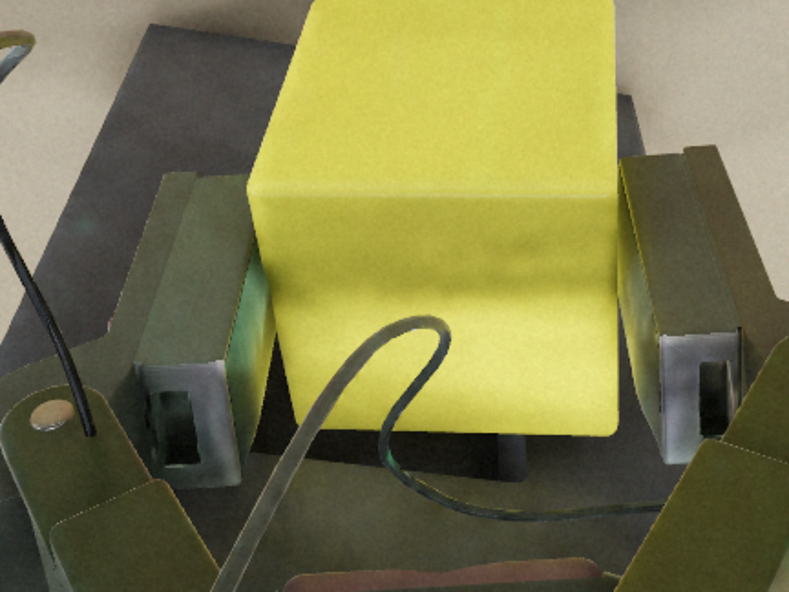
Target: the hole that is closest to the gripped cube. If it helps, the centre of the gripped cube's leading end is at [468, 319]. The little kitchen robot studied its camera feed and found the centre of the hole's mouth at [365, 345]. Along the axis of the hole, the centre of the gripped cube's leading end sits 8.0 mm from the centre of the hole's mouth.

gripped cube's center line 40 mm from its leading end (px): [450, 130]
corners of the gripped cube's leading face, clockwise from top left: [348, 219], [614, 220], [617, 441], [295, 435]
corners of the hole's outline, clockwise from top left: [230, 229], [513, 267], [528, 484], [175, 443]
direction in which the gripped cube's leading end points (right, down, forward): [0.06, 0.83, 0.55]
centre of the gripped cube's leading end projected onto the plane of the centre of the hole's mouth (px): [460, 355]
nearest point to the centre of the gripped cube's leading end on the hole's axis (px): [371, 307]
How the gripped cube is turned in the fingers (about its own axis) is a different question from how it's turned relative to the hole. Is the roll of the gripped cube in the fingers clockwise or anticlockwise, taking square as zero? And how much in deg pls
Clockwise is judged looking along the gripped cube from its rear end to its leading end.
clockwise, 6°
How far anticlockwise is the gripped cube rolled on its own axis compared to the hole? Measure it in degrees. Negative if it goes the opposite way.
-5
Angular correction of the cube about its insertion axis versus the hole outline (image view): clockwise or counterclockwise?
counterclockwise
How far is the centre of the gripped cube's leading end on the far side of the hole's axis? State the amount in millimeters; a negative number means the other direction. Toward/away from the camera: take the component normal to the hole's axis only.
+2.0
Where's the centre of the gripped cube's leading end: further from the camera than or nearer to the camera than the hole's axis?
further
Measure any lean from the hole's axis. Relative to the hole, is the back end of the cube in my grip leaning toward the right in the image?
No
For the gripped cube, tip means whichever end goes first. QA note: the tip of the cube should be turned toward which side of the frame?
Left
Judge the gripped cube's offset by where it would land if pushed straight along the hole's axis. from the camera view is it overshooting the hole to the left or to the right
to the right
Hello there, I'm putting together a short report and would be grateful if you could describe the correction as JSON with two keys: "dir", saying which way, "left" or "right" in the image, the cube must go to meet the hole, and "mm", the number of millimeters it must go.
{"dir": "left", "mm": 16.2}
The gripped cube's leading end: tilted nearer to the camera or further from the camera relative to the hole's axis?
further
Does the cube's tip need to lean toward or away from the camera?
It needs to lean toward the camera.
